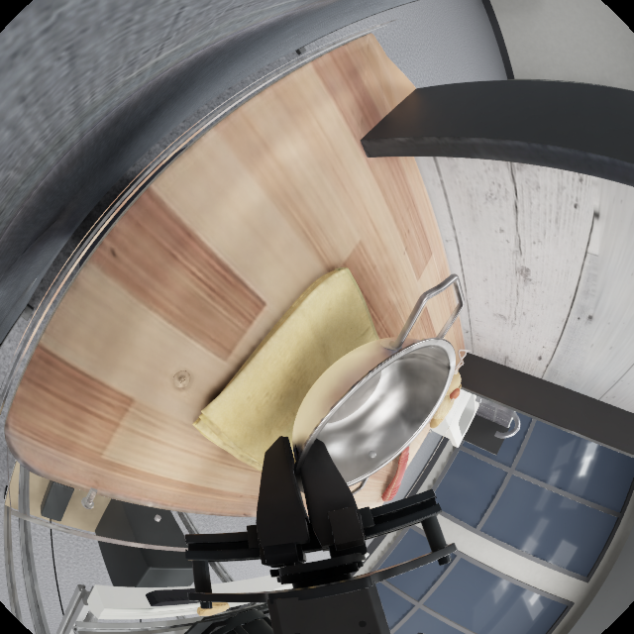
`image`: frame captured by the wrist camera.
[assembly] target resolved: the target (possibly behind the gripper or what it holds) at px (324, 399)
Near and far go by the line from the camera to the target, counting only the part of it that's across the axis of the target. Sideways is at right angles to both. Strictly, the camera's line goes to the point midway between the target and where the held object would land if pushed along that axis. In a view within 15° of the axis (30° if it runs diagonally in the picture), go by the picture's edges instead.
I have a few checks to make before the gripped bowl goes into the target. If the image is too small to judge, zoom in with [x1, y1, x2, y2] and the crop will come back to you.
[160, 170, 530, 540]
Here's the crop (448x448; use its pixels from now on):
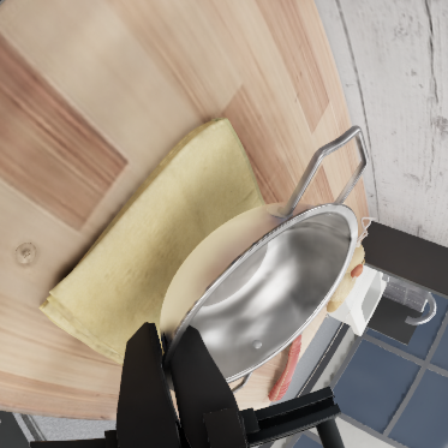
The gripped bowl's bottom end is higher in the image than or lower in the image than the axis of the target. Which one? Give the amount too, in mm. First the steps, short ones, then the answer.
Leading end at (227, 267), target at (198, 277)
Gap along the axis ≈ 10.1 mm
Pushed straight in, it lands at (210, 257)
Its miss has a component of 22.8 px toward the top of the picture
Scale that way ≈ 2.23 px/mm
Offset = 22.8 / 2.23 = 10.2 mm
Answer: Higher, 10.2 mm
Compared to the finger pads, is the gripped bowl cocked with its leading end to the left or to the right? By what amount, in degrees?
Left, 21°
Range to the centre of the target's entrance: 16.0 cm
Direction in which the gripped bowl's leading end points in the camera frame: [-0.53, -0.47, 0.71]
